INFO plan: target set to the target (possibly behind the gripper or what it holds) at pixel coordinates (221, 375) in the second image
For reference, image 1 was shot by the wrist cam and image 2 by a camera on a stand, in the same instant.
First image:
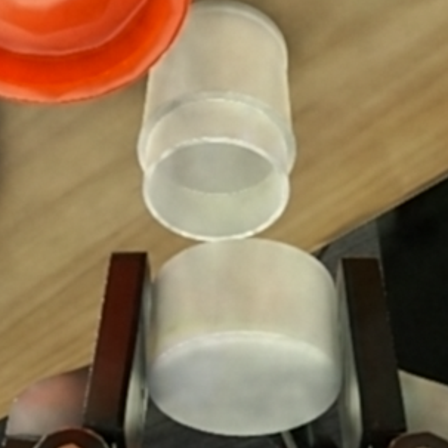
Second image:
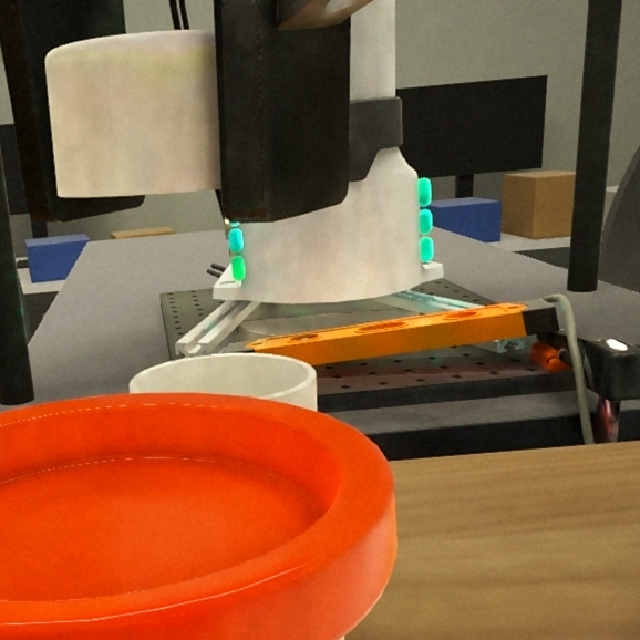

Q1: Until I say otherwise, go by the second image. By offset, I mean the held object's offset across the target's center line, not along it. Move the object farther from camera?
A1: No

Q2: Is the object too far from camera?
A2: Yes

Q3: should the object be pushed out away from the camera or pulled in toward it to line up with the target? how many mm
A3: pulled in toward the camera, 1.0 mm

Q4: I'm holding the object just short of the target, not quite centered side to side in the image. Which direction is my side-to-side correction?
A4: Rightward.
